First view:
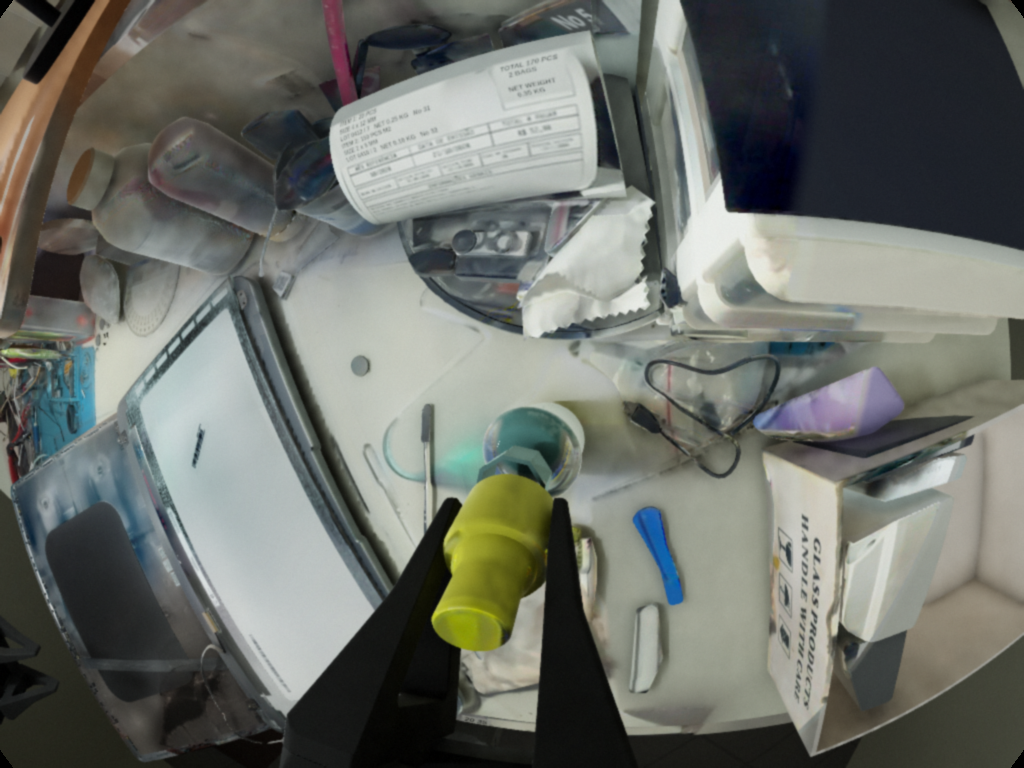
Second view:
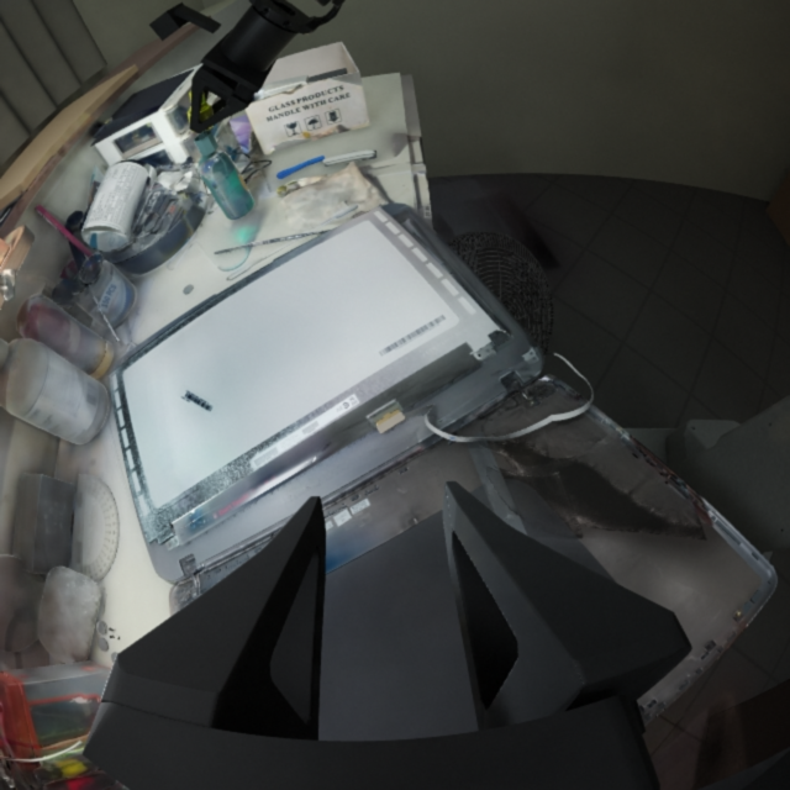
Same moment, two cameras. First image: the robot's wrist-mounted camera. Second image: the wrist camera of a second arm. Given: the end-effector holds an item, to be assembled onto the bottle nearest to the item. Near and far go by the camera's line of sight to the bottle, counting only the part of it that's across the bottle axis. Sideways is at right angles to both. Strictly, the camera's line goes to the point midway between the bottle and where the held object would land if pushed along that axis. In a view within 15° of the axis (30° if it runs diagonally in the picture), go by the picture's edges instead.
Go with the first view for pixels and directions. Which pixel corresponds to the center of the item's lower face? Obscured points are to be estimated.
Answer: (512, 514)
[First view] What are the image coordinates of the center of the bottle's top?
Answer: (509, 490)
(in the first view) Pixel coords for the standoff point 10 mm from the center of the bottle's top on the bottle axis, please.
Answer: (502, 498)
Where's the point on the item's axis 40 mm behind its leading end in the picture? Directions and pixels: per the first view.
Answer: (479, 605)
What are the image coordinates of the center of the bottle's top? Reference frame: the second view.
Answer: (202, 136)
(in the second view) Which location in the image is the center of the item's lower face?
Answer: (203, 126)
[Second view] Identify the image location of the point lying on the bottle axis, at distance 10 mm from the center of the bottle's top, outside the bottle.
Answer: (198, 129)
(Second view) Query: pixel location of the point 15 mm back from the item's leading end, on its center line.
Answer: (200, 116)
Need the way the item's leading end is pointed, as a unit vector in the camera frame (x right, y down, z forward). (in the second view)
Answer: [-0.14, 0.38, 0.91]
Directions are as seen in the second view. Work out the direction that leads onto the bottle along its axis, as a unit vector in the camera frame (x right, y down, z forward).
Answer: [0.12, 0.38, 0.92]
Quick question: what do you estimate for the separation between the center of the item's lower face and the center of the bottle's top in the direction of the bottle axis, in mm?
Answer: 10.2 mm
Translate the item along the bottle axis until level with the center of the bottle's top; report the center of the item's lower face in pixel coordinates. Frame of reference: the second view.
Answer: (206, 133)
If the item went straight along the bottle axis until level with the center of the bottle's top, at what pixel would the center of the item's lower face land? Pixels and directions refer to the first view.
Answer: (518, 505)
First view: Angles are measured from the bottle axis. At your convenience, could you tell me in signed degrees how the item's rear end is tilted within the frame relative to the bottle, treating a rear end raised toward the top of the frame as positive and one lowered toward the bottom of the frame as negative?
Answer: -15°
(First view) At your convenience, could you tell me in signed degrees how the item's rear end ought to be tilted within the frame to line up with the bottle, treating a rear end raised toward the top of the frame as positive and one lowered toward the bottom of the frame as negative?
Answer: +15°
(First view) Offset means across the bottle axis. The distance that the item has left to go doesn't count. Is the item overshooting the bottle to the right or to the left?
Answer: right
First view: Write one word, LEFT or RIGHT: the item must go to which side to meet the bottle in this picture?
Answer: LEFT
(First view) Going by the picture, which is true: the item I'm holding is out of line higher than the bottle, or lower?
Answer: lower
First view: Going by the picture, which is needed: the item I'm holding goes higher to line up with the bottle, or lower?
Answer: higher
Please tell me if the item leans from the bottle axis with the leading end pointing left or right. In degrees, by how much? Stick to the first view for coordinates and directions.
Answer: 0°
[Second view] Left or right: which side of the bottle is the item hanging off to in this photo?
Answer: right
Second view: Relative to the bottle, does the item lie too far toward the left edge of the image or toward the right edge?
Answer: It lies too far toward the right edge.
